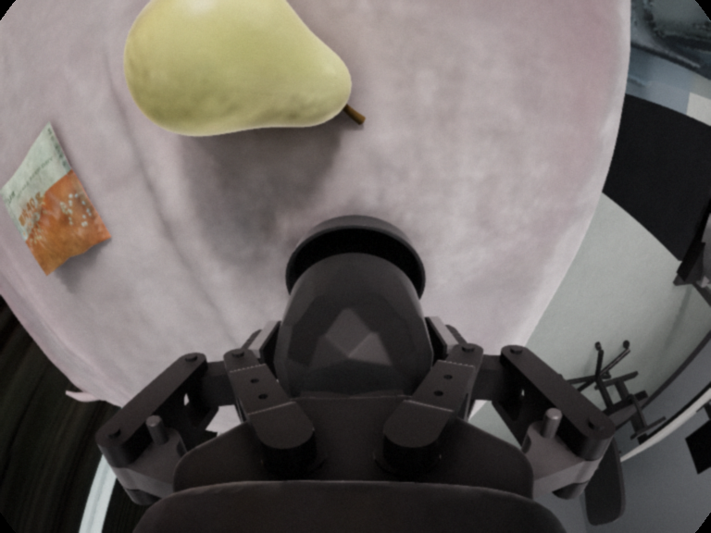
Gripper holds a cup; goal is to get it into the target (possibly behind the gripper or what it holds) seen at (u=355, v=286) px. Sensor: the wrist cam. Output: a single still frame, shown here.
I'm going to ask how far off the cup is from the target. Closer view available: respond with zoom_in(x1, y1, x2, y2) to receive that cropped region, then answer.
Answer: zoom_in(200, 140, 510, 450)
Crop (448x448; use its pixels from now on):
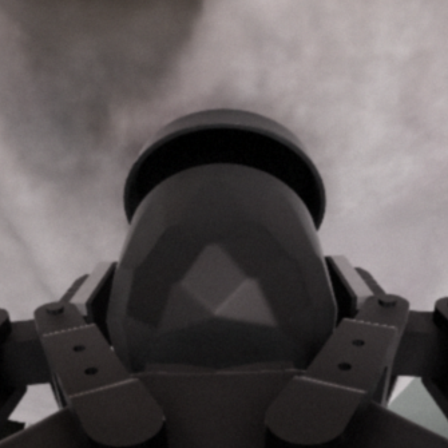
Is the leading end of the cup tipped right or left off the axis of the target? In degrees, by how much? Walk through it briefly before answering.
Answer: Leading end at [222, 253]
50 mm back along its center line: [222, 340]
If it were straight, that would be at [218, 366]
The difference has a component of 3.1 px right
At about 3.25 px/mm, that's 3.1 / 3.25 = 1.0 mm
Its rear end leans asin(1.0 / 50) = 1° that way, so its leading end points left
Final answer: left, 1 degree
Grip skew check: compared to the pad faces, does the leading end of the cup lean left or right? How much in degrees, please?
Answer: 0 degrees
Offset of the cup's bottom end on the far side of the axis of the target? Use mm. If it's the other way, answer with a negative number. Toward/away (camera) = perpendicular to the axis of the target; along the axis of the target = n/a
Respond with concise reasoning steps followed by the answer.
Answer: Leading end at [222, 253], target at [224, 212]
Gap along the axis ≈ 14.4 mm
Pushed straight in, it lands at [223, 228]
Its miss has a component of 16.1 px farther from the camera
Scale that way ≈ 1.78 px/mm
Offset = 16.1 / 1.78 = 9.0 mm
Final answer: 9.0
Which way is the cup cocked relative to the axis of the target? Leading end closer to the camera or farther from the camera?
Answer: farther
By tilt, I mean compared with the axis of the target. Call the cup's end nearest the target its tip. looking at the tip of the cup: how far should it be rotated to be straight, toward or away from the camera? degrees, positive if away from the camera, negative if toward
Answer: -15°
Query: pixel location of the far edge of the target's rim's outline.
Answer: [222, 274]
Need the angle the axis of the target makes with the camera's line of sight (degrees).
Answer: 42 degrees
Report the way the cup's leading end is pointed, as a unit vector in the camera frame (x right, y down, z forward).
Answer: [0.00, -0.38, 0.92]
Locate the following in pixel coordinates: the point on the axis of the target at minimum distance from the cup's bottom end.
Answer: [223, 237]
